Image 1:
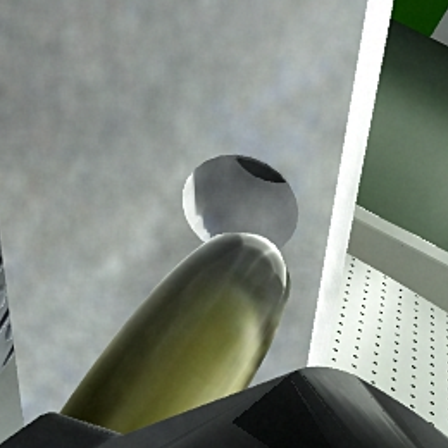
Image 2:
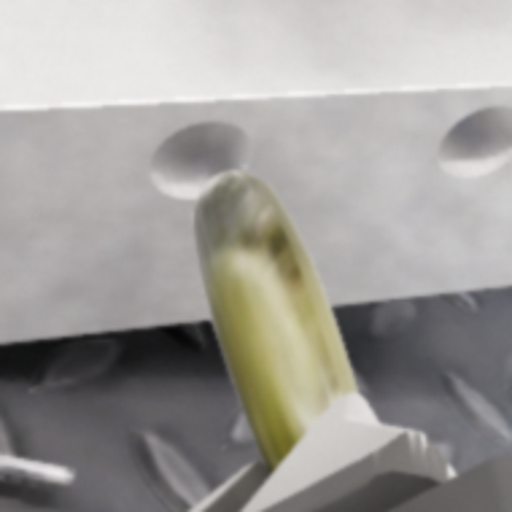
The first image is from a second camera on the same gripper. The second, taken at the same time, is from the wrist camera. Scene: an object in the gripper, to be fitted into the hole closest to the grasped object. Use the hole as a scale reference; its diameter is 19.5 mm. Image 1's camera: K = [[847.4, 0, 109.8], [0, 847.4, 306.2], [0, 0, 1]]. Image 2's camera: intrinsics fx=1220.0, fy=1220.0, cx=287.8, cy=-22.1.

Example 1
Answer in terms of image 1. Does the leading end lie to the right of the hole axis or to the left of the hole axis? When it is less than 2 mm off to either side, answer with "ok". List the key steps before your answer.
Leading end at [253, 260], hole at [239, 208]
Gap along the axis ≈ 12.6 mm
Pushed straight in, it lands at [273, 217]
Its miss has a component of 35.2 px to the right
Scale that way ≈ 6.11 px/mm
Offset = 35.2 / 6.11 = 5.8 mm
So: right
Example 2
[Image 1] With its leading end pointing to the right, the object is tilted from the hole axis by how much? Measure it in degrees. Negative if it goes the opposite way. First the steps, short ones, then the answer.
Leading end at [253, 260]
30 mm back along its center line: [162, 390]
If it were straight, that would be at [193, 389]
The difference has a component of 27.1 px to the left
At about 7.78 px/mm, that's 27.1 / 7.78 = 3.5 mm
Its rear end leans asin(3.5 / 30) = 7° that way, so its leading end points to the right
So: 7
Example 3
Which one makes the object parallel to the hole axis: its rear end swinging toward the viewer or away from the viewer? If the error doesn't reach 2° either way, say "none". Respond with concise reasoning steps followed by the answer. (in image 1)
If it were straight, the object would be seen about 37° from end-on
It's seen about 43° from end-on
Its rear end leans 43 - 37 = 6° away from the viewer, so its leading end points toward the viewer
So: toward
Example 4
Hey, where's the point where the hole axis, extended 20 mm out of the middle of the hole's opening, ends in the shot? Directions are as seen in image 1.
[202, 276]
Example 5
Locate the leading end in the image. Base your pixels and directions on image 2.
[226, 187]
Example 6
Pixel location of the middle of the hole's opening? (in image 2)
[201, 161]
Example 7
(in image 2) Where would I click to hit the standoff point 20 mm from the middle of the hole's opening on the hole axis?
[228, 243]
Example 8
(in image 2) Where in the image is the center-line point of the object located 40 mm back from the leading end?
[301, 398]
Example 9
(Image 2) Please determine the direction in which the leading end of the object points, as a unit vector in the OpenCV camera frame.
[-0.32, -0.70, 0.64]
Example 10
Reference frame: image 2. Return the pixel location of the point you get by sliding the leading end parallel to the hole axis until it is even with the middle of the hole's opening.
[209, 137]
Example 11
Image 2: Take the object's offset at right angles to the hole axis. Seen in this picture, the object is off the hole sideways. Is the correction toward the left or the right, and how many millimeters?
Toward the left, 2.8 mm
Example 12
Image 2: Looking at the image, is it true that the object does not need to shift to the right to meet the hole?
Yes
